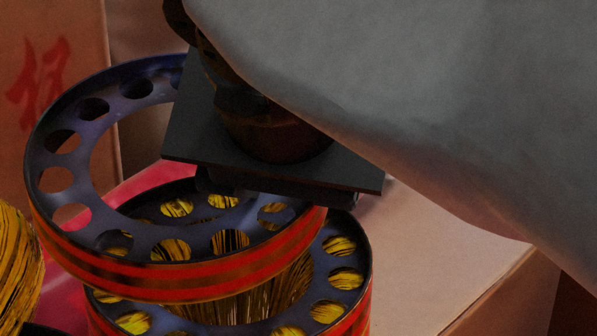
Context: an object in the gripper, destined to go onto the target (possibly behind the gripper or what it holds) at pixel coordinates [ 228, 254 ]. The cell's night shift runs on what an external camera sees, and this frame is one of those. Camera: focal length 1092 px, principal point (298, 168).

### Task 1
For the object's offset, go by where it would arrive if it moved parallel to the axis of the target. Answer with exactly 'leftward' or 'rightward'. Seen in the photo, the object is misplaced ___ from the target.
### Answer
leftward

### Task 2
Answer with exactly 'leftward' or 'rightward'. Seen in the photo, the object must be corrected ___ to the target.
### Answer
rightward

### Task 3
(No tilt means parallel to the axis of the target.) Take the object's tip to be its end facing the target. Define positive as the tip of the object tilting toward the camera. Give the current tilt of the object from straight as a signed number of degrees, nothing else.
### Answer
-10

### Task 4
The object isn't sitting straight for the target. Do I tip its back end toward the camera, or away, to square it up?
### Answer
Away

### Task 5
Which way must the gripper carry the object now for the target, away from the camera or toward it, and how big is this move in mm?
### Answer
Toward the camera, 15.3 mm.
